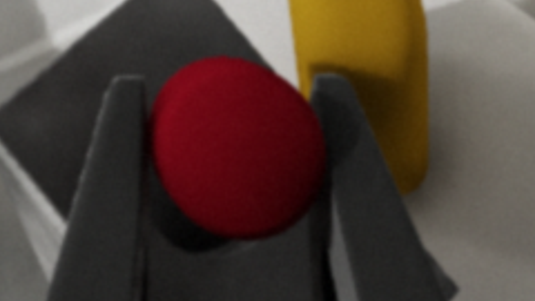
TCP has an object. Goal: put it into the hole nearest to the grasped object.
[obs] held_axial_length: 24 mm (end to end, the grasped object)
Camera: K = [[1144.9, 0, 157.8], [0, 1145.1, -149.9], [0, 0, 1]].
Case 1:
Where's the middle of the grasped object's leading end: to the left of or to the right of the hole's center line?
left
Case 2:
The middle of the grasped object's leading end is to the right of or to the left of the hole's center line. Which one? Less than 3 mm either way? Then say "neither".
left
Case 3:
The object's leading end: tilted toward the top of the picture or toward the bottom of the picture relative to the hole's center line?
up
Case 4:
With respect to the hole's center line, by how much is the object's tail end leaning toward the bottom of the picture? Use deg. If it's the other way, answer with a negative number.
+5
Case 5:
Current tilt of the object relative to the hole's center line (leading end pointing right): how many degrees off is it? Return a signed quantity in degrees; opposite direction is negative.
+5
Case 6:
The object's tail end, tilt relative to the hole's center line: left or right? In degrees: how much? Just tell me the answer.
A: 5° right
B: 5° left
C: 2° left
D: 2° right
B
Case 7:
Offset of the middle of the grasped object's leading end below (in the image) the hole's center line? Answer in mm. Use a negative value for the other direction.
-4.2
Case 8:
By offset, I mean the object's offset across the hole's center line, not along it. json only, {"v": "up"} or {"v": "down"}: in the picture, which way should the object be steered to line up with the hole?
{"v": "down"}
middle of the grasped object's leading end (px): [227, 139]
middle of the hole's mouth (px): [209, 181]
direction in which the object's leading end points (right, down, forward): [-0.07, 0.19, 0.98]
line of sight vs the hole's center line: 11°
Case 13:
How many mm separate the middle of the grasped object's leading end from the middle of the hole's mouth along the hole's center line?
Can't tell exactly from nearly end-on: probably 23 to 39 mm. A side view would help.
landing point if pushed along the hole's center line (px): [181, 148]
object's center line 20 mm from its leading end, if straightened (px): [273, 131]
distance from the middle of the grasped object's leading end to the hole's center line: 5.6 mm
